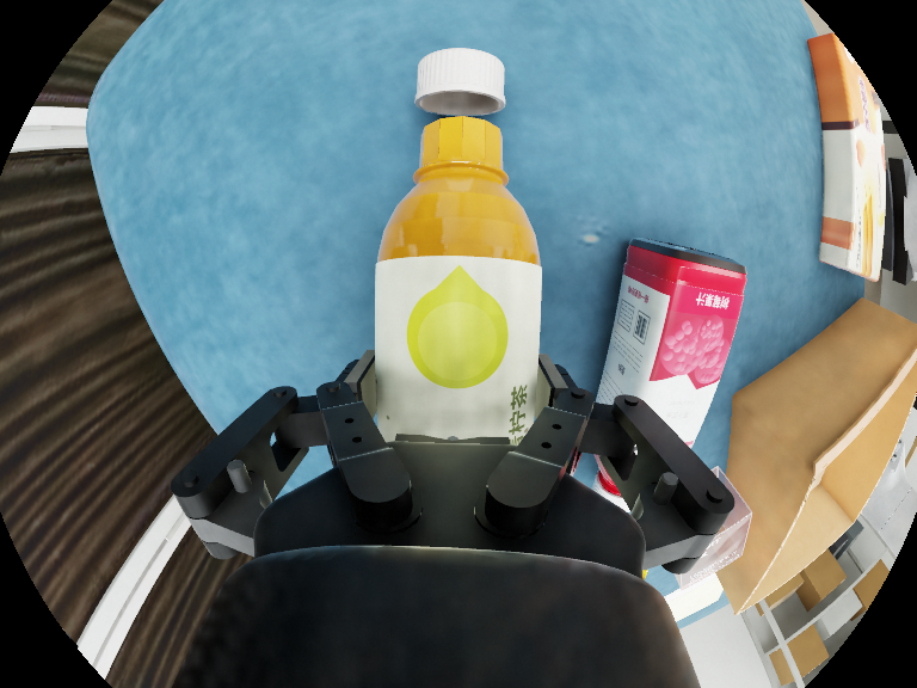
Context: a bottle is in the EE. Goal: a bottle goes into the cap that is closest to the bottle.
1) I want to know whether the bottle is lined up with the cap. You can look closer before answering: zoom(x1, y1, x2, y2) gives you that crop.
zoom(220, 0, 660, 440)
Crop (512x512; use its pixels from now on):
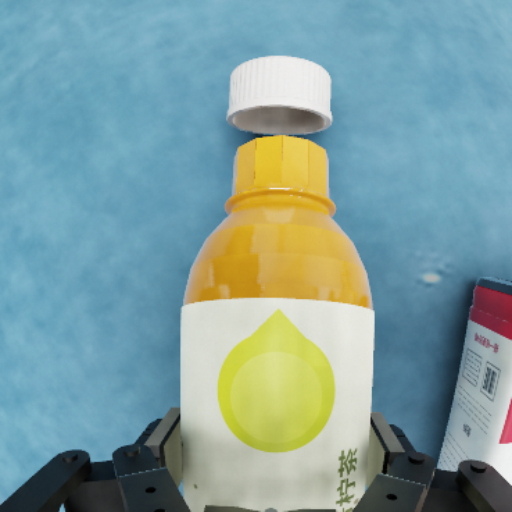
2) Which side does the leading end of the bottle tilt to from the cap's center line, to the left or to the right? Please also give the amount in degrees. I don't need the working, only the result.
0.2° left
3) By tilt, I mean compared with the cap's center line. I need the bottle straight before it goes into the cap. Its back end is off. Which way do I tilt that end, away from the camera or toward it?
Away from the camera.
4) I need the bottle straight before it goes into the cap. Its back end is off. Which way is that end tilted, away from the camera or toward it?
Toward the camera.
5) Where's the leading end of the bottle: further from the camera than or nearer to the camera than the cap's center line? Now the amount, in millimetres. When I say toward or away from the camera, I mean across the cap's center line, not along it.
7.1 mm nearer
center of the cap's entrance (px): [279, 122]
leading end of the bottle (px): [281, 158]
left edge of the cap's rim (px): [232, 122]
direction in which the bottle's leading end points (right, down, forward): [0.02, -0.99, -0.13]
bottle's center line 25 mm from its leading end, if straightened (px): [279, 221]
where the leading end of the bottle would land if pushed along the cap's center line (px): [282, 116]
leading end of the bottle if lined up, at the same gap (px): [278, 162]
